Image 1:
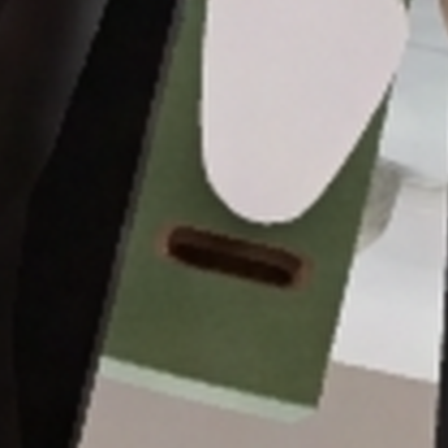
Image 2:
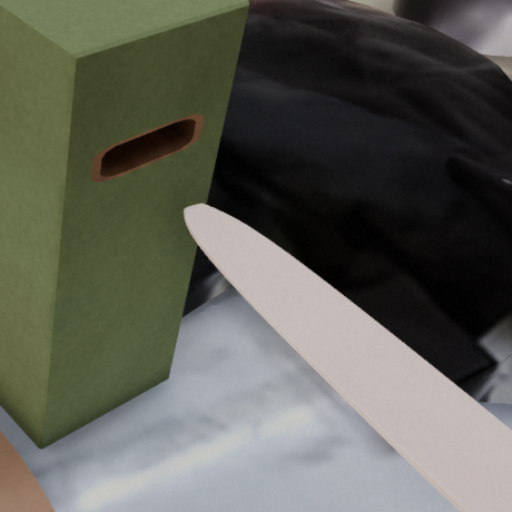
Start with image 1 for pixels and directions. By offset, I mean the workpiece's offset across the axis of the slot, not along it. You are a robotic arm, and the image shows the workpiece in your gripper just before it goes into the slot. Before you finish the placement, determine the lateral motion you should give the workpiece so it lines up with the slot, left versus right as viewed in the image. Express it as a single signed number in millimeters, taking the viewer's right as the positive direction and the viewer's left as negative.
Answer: -0.9 mm

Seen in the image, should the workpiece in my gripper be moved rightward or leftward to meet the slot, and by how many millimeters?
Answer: Leftward, 0.9 mm

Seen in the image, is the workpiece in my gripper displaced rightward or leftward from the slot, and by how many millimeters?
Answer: Rightward, 0.9 mm

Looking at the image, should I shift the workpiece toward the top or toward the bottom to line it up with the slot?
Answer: Shift it toward the bottom of the image.

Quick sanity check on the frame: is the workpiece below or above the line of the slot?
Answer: Above

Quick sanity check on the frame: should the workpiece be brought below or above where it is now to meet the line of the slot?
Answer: Below

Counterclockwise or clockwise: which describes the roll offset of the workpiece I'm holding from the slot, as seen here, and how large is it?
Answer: Clockwise, 12°.

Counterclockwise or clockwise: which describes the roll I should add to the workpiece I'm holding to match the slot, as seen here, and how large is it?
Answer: Counterclockwise, 12°.

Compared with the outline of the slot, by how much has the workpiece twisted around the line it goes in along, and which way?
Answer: Clockwise, 12°.

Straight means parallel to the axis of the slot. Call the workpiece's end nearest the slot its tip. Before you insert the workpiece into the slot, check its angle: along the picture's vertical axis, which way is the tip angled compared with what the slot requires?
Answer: Down

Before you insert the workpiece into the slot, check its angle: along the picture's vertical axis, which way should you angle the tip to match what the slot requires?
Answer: Up

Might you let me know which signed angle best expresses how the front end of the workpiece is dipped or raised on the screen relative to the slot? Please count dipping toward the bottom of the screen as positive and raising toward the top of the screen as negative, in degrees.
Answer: +7°
